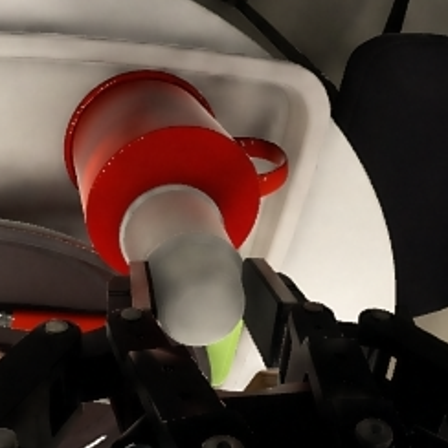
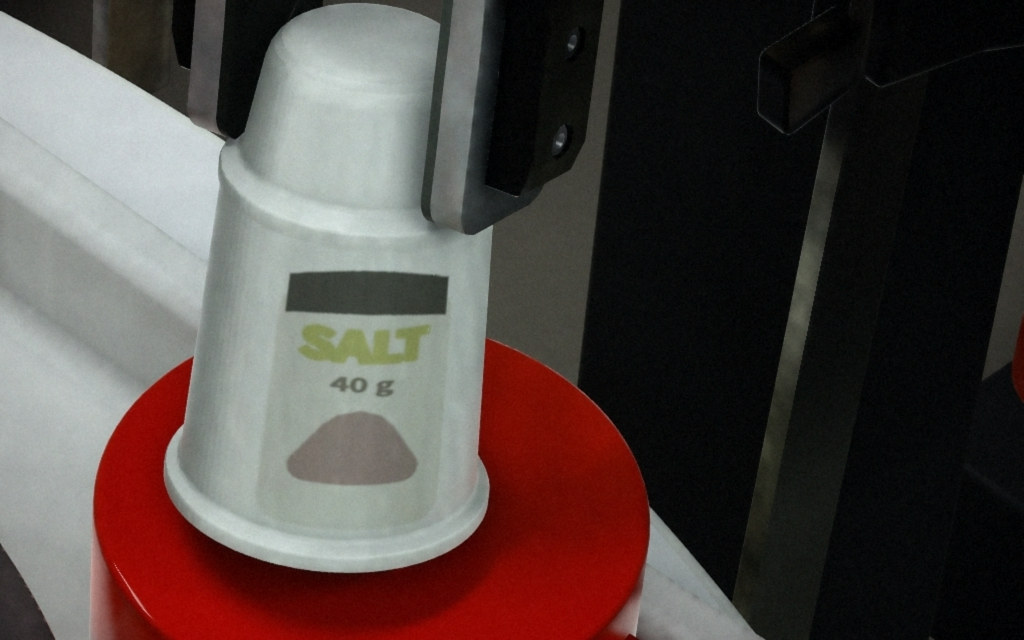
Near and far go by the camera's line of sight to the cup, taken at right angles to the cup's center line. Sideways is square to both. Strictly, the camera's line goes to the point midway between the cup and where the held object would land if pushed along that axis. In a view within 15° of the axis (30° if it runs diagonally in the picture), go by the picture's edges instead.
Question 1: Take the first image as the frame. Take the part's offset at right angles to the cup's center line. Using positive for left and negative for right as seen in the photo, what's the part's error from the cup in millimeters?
+6.1 mm

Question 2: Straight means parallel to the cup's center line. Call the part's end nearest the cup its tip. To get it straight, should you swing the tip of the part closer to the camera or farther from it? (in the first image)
closer

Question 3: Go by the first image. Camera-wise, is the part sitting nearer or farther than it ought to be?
farther

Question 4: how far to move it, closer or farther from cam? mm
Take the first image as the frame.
closer, 5.5 mm

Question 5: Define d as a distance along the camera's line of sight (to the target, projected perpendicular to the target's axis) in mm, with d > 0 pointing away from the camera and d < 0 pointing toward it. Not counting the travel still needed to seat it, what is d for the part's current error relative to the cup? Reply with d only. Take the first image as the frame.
5.5
